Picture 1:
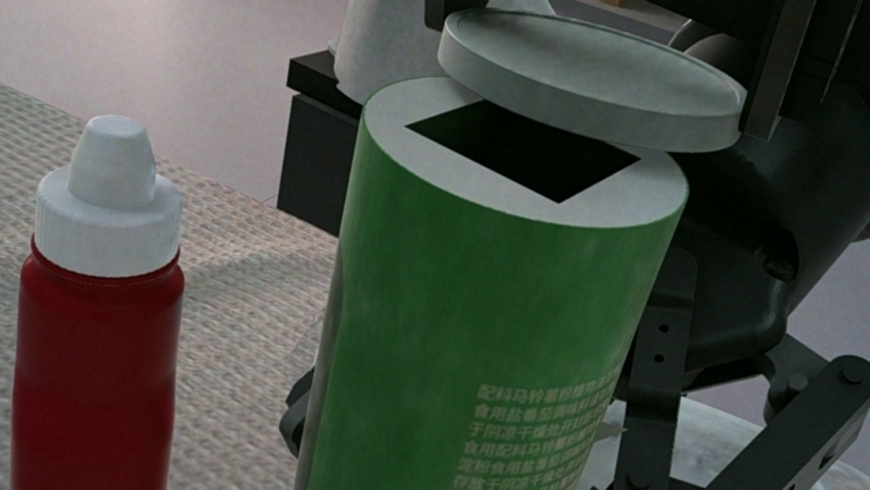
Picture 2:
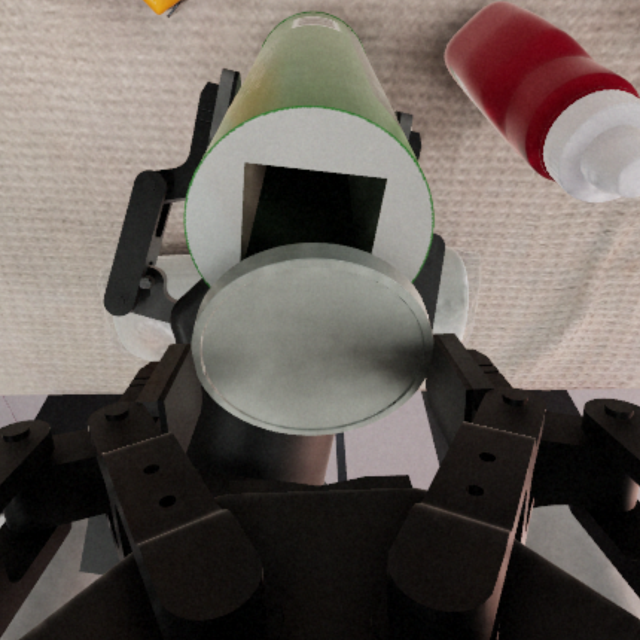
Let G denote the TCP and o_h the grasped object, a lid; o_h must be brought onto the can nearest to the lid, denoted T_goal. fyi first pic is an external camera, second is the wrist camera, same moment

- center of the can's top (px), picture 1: (527, 141)
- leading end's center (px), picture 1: (587, 89)
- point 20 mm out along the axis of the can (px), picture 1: (553, 44)
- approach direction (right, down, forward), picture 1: [-0.20, 0.85, 0.48]
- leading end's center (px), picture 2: (311, 341)
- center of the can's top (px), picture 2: (308, 235)
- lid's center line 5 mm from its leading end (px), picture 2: (312, 353)
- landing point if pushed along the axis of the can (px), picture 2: (311, 335)
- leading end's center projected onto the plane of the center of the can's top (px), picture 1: (583, 101)
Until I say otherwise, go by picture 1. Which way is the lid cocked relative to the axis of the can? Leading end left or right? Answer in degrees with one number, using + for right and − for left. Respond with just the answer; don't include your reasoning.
-0.2
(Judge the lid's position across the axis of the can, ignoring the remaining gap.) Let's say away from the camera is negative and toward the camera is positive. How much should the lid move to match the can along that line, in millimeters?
+33 mm
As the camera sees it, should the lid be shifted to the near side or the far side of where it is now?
the near side
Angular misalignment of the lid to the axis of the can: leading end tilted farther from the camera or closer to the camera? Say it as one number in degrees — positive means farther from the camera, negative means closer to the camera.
-3.0
